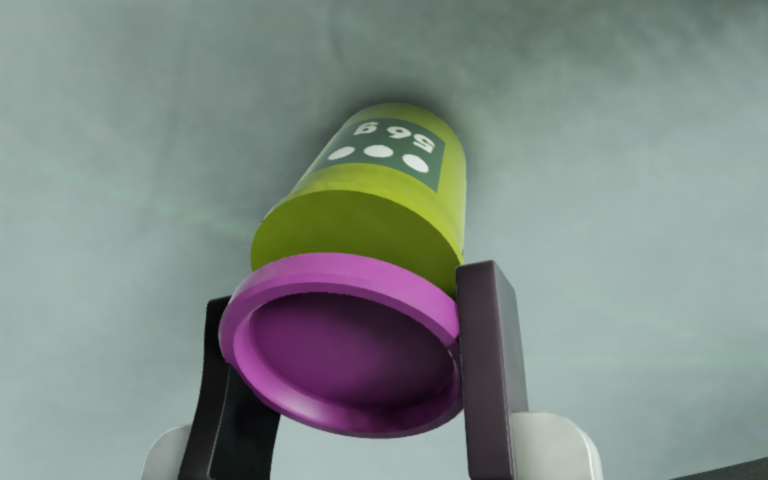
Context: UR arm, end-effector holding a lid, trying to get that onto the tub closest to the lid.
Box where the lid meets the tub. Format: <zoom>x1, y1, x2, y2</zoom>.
<zoom>110, 20, 540, 450</zoom>
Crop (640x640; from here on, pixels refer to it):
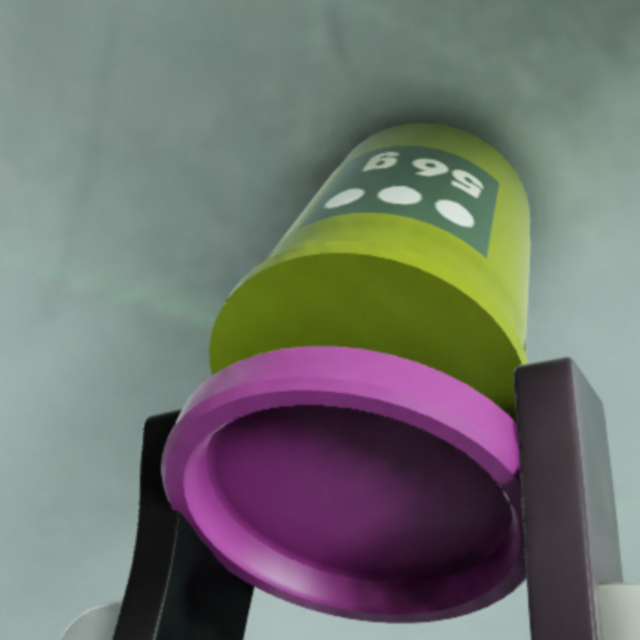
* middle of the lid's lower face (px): (360, 482)
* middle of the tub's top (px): (365, 389)
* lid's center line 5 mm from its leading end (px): (353, 513)
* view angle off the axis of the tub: 44 deg
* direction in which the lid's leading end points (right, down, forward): [0.16, -0.67, 0.73]
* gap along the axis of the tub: 15 mm
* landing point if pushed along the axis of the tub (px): (382, 408)

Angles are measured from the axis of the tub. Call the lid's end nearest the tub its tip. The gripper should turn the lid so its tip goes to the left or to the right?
So the tip goes to the right.

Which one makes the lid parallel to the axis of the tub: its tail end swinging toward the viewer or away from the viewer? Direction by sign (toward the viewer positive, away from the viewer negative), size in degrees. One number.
4

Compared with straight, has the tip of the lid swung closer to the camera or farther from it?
closer

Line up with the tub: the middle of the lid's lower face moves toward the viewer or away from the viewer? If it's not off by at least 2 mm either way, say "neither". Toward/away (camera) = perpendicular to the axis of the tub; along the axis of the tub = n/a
toward

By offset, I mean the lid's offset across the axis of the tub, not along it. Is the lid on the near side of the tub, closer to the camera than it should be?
No
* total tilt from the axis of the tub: 4 deg
